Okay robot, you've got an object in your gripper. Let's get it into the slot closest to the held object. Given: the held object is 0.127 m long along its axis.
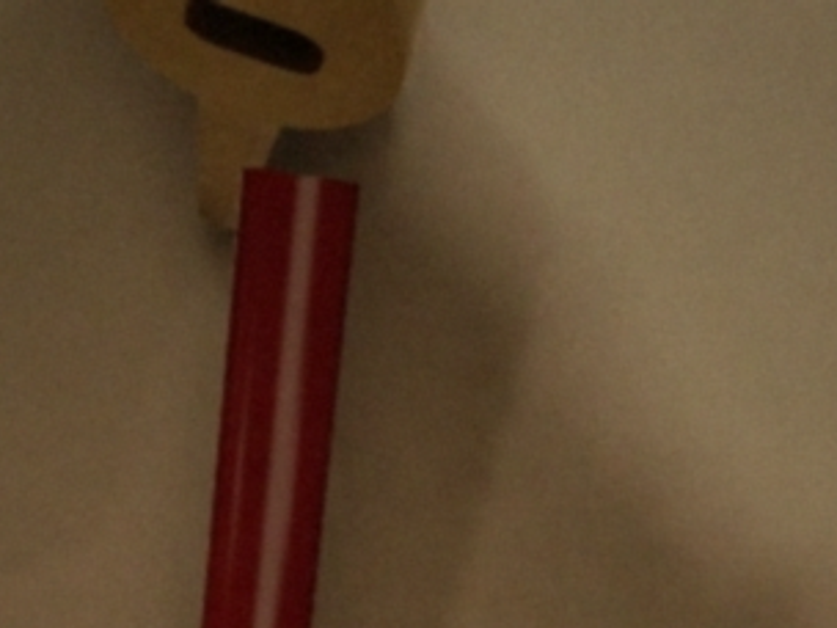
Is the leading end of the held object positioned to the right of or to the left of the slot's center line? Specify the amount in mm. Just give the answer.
right, 4.4 mm
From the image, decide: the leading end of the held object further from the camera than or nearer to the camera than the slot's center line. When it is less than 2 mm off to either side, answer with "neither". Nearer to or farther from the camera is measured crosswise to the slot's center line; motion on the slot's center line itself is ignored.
nearer
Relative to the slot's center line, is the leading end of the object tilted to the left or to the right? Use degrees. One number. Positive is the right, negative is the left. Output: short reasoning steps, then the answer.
Leading end at x=301, y=179
20 mm back along its center line: x=261, y=573
If it were straight, that would be at x=198, y=562
The difference has a component of 67.1 px to the right
At about 19.01 px/mm, that's 67.1 / 19.01 = 3.5 mm
Its rear end leans asin(3.5 / 20) = 10° that way, so its leading end points to the left
Answer: -10
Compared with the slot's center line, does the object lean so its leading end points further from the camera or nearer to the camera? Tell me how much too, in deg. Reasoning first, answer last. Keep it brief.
If it were straight, the object would be seen about 66° from end-on
It's seen about 74° from end-on
Its rear end leans 74 - 66 = 8° further from the camera, so its leading end points nearer to the camera
Answer: nearer, 8°
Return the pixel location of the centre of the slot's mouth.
x=254, y=38
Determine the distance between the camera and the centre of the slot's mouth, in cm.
6.7 cm
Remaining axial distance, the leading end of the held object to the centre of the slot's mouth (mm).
10.3 mm
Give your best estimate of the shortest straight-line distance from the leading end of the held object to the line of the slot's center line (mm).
8.9 mm
